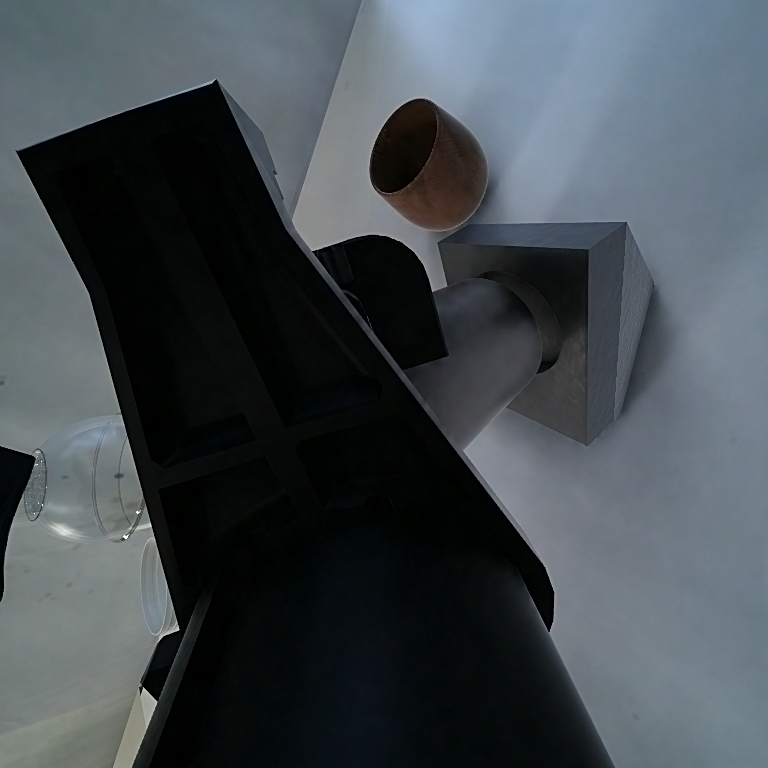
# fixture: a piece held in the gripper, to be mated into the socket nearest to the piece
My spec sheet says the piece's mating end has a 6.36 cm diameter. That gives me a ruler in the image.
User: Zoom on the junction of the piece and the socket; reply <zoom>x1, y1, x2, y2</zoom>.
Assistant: <zoom>370, 170, 630, 430</zoom>
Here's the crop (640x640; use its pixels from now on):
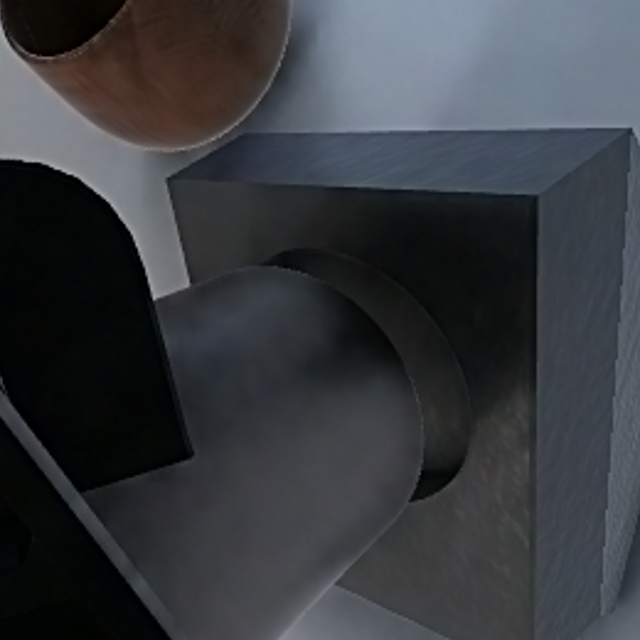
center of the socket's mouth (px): (339,383)
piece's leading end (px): (287,410)
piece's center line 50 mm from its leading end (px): (118,520)
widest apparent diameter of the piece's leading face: 298 px
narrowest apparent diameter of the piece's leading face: 225 px
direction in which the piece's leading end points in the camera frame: [0.75, -0.46, 0.47]
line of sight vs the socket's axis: 51°
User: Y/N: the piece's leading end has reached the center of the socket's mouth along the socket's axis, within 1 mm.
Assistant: no
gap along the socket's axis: 21.6 mm
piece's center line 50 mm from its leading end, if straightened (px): (107,543)
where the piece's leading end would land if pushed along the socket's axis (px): (355,360)
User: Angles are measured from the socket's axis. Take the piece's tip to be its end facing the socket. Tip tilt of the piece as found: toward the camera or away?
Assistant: As found, the tip is tilted 10° away from the camera.
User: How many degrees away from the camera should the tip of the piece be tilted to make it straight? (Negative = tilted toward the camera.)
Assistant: -10°
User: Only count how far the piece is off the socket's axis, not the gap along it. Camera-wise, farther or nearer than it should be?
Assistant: Nearer
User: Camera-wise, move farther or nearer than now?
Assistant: Farther
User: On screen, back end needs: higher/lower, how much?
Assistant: Lower, 2°
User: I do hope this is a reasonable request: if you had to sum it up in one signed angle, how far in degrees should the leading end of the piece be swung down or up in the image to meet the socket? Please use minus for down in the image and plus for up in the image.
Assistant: +2°
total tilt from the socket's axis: 11°
